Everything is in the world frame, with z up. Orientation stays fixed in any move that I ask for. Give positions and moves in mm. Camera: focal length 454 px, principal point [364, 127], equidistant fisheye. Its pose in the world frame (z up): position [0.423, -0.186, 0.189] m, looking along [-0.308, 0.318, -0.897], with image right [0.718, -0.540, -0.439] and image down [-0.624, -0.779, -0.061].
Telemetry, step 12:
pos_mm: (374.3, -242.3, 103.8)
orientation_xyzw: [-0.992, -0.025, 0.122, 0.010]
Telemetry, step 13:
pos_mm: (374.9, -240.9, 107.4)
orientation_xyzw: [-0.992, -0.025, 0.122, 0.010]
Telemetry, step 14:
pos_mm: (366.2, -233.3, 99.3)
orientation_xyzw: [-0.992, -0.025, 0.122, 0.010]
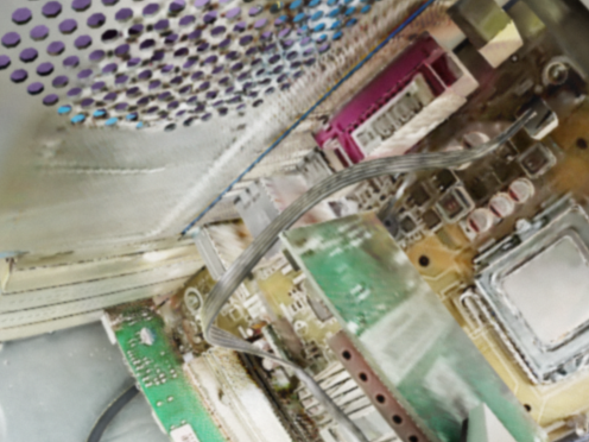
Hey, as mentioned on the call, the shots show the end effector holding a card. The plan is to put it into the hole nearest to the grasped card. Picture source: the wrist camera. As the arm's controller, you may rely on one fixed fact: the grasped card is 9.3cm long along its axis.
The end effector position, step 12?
(374.3, -242.3, 103.8)
